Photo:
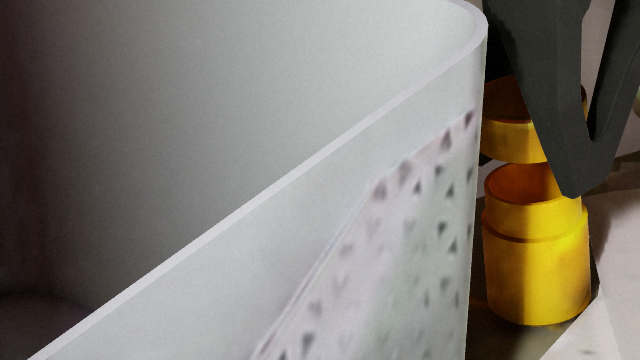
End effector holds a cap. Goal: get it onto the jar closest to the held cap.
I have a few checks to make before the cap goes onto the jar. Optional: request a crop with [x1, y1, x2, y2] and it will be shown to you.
[450, 90, 620, 260]
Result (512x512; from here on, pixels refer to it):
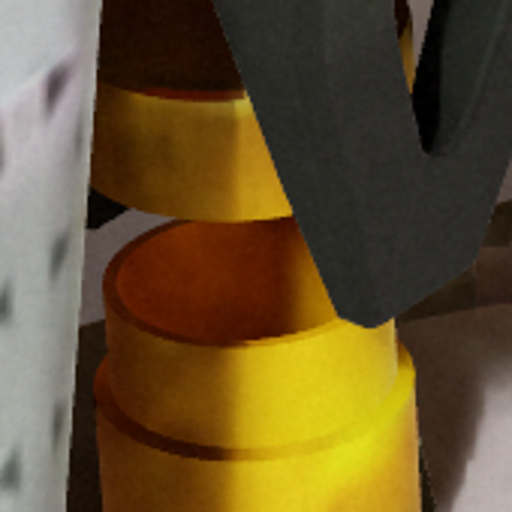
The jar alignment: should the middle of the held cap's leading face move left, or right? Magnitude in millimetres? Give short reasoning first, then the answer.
Bottom at [244, 137], jar at [246, 275]
Gap along the axis ≈ 15.2 mm
Pushed straight on, it lands at [254, 296]
Its miss has a component of 6.7 px right
Scale that way ≈ 11.91 px/mm
Offset = 6.7 / 11.91 = 0.6 mm
So: Left, 0.6 mm
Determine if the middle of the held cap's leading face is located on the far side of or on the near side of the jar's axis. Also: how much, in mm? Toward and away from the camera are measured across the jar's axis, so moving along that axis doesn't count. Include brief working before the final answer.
Bottom at [244, 137], jar at [246, 275]
Gap along the axis ≈ 15.2 mm
Pushed straight on, it lands at [254, 296]
Its miss has a component of 21.6 px to the near side
Scale that way ≈ 5.81 px/mm
Offset = 21.6 / 5.81 = 3.7 mm
So: Near side, 3.7 mm
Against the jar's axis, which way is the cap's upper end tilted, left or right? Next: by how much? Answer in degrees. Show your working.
Bottom at [244, 137]
10 mm back along its center line: [236, 30]
If it were straight, that would be at [237, 29]
The difference has a component of 1.5 px left
At about 12.33 px/mm, that's 1.5 / 12.33 = 0.1 mm
Its upper end leans asin(0.1 / 10) = 1° that way, so its bottom points right
So: Left, 1 degree
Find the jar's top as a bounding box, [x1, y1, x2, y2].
[103, 206, 390, 347]
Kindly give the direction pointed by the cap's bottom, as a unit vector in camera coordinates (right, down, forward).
[0.13, 0.87, 0.48]
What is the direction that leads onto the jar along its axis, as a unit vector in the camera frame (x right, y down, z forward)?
[0.12, 0.87, 0.48]
